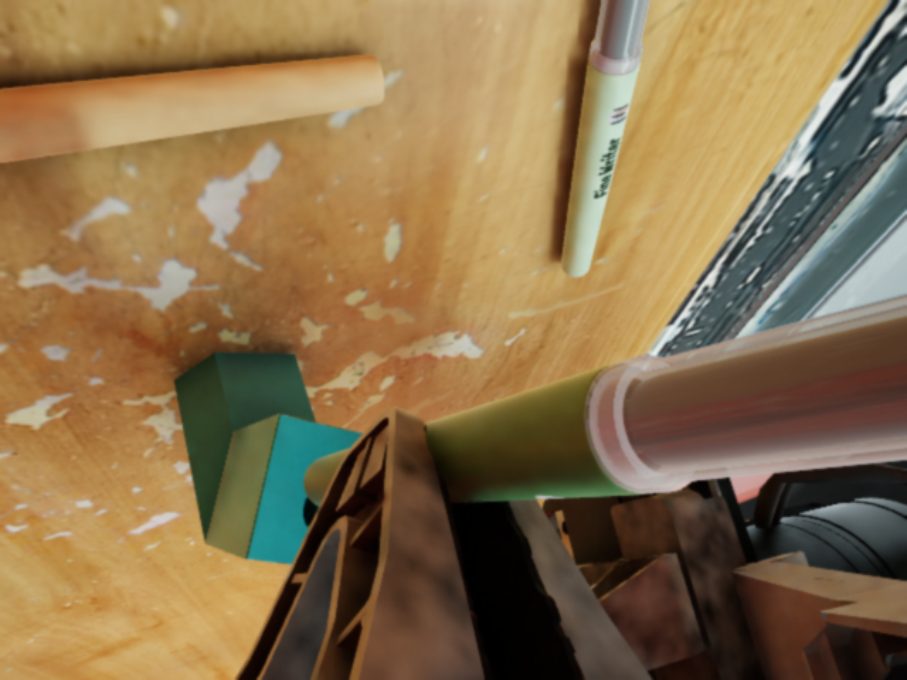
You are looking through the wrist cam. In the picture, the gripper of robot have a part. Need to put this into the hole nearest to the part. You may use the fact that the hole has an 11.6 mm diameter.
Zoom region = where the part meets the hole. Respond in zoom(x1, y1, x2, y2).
zoom(180, 400, 360, 580)
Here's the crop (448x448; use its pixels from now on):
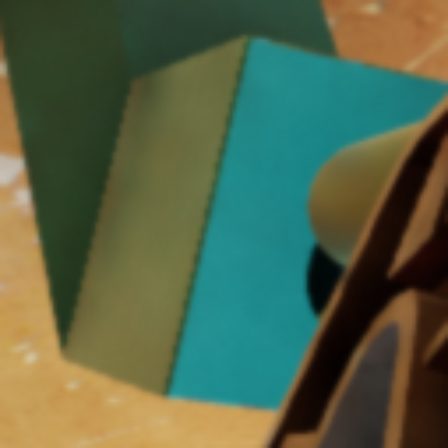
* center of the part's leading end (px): (363, 206)
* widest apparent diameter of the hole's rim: 143 px
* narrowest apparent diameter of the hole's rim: 130 px
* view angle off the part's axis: 20°
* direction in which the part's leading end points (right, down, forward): [-0.51, 0.24, 0.83]
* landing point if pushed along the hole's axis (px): (305, 209)
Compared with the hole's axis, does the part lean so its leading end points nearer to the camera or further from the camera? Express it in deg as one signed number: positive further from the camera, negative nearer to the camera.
-1
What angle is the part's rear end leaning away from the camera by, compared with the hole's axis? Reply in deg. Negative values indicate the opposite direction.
+1
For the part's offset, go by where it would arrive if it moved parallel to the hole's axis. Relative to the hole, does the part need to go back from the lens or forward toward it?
Back from the lens, 6.3 mm.
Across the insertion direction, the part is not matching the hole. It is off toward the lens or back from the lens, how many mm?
Toward the lens, 6.3 mm.
